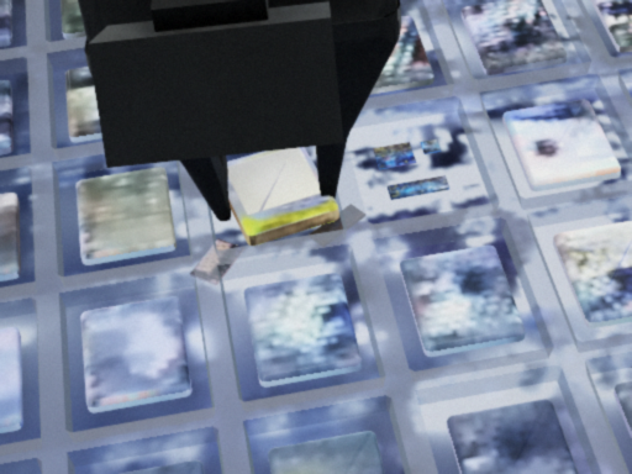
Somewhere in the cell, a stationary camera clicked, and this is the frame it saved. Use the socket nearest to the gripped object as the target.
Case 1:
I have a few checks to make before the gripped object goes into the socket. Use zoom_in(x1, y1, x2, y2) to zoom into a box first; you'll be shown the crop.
zoom_in(80, 20, 420, 360)
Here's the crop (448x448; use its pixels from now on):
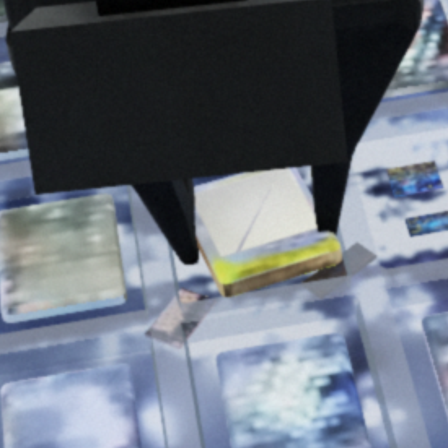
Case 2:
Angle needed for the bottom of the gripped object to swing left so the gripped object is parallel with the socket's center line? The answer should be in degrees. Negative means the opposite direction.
1
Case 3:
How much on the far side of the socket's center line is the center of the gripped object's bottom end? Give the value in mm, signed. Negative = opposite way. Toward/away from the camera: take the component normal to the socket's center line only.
-8.8
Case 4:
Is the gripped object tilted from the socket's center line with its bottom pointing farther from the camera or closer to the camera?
closer
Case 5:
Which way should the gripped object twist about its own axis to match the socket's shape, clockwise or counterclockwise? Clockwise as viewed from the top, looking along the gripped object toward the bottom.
clockwise
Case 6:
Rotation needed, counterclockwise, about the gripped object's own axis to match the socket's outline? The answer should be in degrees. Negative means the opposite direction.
-11
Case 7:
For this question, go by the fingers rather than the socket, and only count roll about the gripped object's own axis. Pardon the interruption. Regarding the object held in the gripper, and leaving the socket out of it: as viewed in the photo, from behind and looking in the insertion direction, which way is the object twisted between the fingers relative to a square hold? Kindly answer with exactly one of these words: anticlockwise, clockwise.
anticlockwise
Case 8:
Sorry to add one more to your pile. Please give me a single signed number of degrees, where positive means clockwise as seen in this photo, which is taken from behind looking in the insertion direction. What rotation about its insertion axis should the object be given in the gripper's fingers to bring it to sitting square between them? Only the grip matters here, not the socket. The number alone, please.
17
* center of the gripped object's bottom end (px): x=259, y=235
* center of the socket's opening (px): x=249, y=213
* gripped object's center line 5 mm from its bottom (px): x=256, y=218
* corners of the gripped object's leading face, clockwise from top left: x=177, y=208, x=292, y=174, x=344, y=264, x=223, y=302
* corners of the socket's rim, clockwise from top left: x=153, y=156, x=314, y=129, x=352, y=275, x=177, y=304
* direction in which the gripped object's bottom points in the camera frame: [0.09, 0.73, 0.68]
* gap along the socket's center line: 1.5 mm
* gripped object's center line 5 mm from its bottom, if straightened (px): x=257, y=219
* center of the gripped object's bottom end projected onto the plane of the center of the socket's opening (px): x=260, y=240
